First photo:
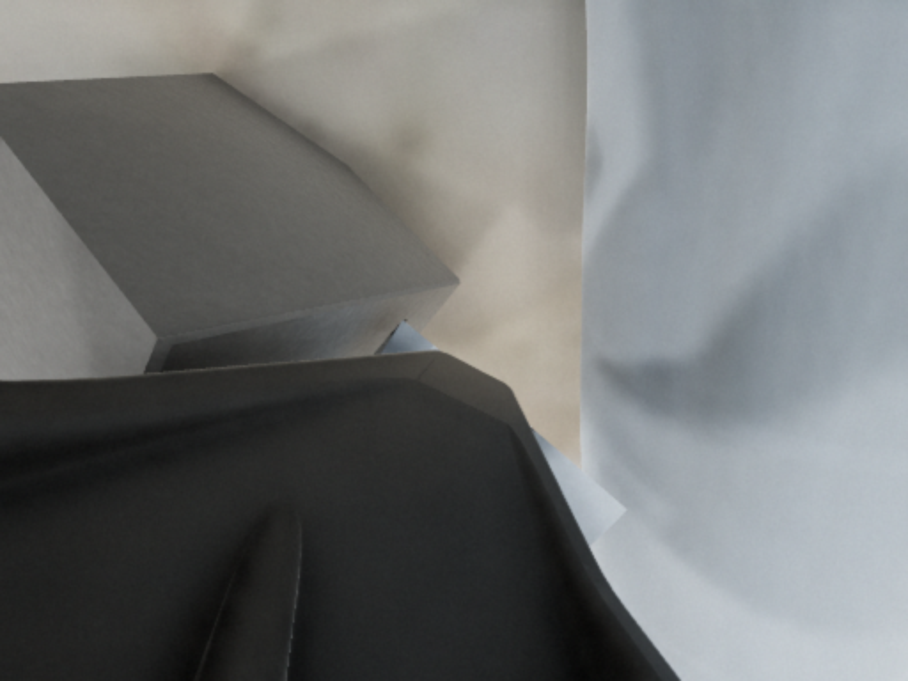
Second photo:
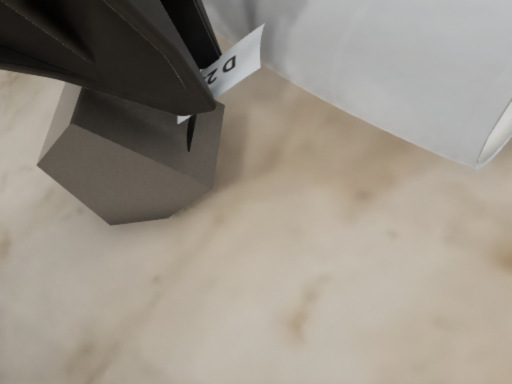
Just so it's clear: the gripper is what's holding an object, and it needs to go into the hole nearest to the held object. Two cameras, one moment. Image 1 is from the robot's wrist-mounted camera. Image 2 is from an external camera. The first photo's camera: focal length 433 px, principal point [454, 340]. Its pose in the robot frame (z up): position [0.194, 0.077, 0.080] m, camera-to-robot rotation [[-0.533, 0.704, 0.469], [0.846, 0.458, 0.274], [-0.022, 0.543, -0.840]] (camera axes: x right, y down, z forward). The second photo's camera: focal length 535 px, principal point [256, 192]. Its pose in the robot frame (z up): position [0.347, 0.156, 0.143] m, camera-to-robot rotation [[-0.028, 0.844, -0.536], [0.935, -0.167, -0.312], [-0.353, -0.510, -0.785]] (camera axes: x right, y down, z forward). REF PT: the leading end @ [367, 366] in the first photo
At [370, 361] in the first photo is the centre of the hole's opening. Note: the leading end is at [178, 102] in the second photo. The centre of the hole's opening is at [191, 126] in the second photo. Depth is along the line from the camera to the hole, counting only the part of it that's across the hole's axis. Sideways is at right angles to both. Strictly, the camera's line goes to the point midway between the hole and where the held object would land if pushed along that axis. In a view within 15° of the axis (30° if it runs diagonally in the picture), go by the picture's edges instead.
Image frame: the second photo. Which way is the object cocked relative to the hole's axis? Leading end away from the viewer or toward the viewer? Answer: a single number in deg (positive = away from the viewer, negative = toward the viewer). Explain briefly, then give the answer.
Leading end at [178, 102]
30 mm back along its center line: [242, 56]
If it were straight, that would be at [233, 51]
The difference has a component of 4.5 px away from the viewer
At about 2.19 px/mm, that's 4.5 / 2.19 = 2.1 mm
Its rear end leans asin(2.1 / 30) = 4° that way, so its leading end points toward the viewer
Answer: -4

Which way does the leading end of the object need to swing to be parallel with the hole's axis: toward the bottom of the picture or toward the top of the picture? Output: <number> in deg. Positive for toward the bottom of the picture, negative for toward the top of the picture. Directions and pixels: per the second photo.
5
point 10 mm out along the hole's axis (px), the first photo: [412, 409]
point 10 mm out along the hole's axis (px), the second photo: [207, 112]
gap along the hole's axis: 2.5 mm
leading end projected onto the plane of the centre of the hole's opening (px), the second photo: [174, 106]
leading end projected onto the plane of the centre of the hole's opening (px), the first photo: [356, 353]

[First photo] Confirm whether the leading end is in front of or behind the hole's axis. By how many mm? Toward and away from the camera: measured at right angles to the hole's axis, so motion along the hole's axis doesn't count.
in front, 8.3 mm

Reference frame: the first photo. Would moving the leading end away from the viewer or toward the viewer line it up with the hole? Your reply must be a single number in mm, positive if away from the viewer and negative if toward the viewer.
8.3

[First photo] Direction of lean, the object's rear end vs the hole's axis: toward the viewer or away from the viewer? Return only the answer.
away

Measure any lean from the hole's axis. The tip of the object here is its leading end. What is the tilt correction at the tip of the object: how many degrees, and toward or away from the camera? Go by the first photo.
5° away from the camera
